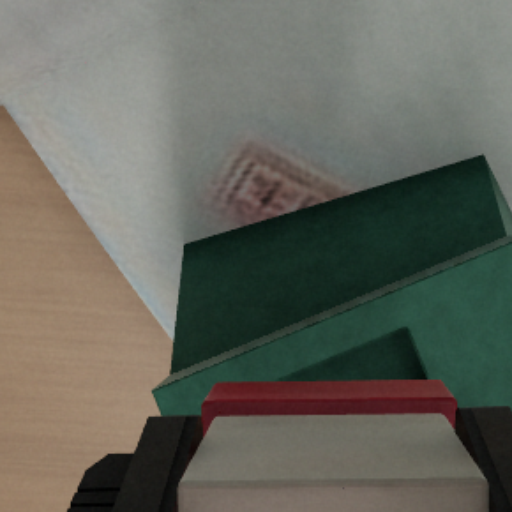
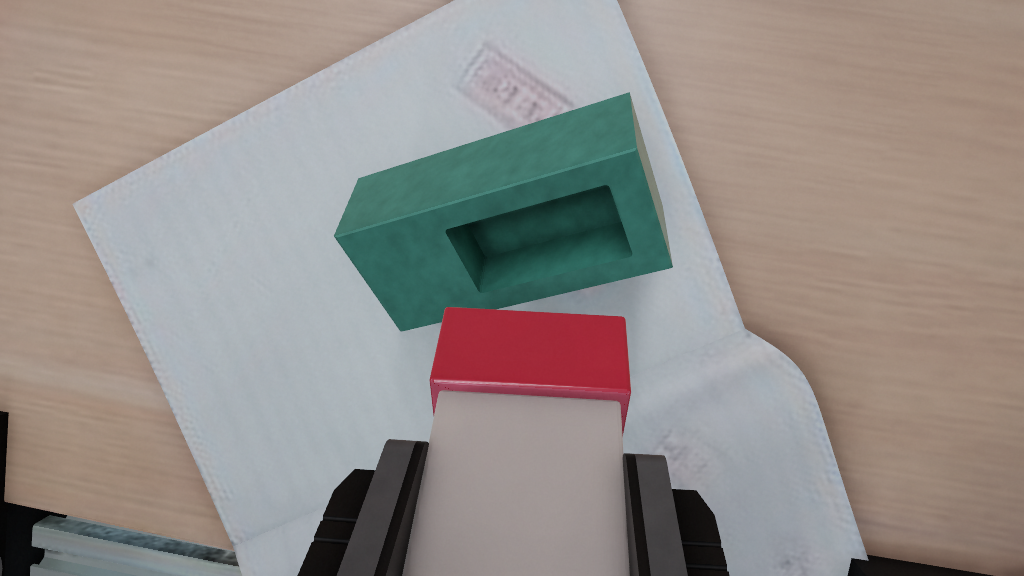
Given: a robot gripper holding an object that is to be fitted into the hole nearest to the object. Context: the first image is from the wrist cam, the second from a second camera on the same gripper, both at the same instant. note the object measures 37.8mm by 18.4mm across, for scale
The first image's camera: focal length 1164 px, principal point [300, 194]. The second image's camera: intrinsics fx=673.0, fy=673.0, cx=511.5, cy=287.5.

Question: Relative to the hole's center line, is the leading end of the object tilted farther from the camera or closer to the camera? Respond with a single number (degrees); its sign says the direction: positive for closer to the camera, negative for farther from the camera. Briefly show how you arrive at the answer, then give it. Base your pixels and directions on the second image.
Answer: Leading end at [533, 340]
50 mm back along its center line: [518, 562]
If it were straight, that would be at [519, 565]
The difference has a component of 2.7 px closer to the camera
At about 2.85 px/mm, that's 2.7 / 2.85 = 0.9 mm
Its rear end leans asin(0.9 / 50) = 1° that way, so its leading end points farther from the camera
So: -1

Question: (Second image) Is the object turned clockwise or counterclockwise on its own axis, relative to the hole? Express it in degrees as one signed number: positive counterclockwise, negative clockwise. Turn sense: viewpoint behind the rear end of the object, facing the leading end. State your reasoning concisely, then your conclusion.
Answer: Across its leading end, its midline runs from [447, 335] to [620, 345]
Matched to the hole, that would run from [454, 357] to [618, 322]
So it's rolled about 22° clockwise
So: -22

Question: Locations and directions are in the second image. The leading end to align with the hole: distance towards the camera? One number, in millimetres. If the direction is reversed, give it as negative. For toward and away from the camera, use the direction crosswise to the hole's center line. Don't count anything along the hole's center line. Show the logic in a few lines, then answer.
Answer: Leading end at [533, 340], hole at [539, 243]
Gap along the axis ≈ 31.1 mm
Pushed straight in, it lands at [539, 250]
Its miss has a component of 7.3 px farther from the camera
Scale that way ≈ 3.12 px/mm
Offset = 7.3 / 3.12 = 2.3 mm
So: 2.3

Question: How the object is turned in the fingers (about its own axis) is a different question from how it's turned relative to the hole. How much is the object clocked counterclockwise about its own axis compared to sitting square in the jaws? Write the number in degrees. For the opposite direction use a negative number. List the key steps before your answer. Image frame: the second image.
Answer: Across its leading end, its midline runs from [447, 335] to [620, 345]
Square in the fingers, that would run from [447, 336] to [621, 344]
So it's rolled about 1° clockwise
So: -1
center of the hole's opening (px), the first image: [329, 421]
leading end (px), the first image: [328, 436]
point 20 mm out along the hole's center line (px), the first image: [329, 439]
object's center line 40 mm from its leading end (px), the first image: [331, 492]
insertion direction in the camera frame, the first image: [0.02, 0.04, 1.00]
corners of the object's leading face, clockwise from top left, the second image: [444, 304], [626, 314], [616, 374], [449, 364]
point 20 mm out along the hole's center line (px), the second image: [535, 298]
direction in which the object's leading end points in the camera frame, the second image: [0.07, -0.66, 0.75]
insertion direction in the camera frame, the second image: [0.07, -0.67, 0.74]
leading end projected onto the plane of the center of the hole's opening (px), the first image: [328, 409]
